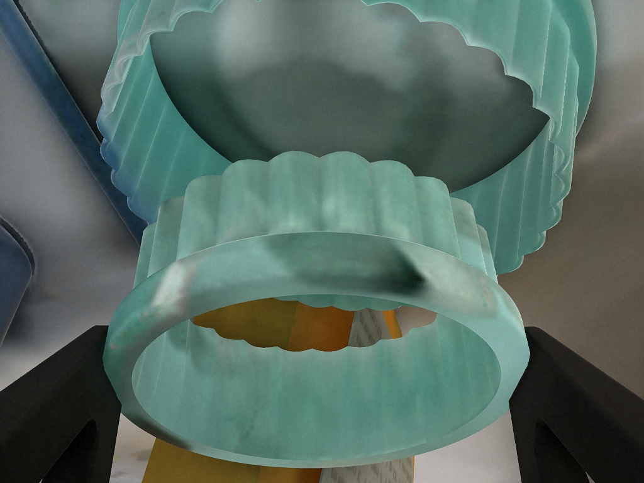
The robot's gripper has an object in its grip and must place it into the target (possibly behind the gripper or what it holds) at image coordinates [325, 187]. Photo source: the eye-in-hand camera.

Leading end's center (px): (314, 270)
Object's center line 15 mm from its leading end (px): (316, 343)
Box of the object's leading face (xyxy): [139, 148, 488, 353]
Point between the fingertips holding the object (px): (317, 355)
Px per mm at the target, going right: 5.7
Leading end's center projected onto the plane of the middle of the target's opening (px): (323, 230)
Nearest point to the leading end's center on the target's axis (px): (316, 227)
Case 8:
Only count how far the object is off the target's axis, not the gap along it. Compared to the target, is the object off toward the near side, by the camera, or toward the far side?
Toward the far side, 12 mm.
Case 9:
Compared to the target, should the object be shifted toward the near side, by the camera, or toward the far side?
Toward the near side, 12 mm.
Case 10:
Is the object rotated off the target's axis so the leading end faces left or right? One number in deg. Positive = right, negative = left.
-11
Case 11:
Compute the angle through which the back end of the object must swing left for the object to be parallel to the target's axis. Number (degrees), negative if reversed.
11
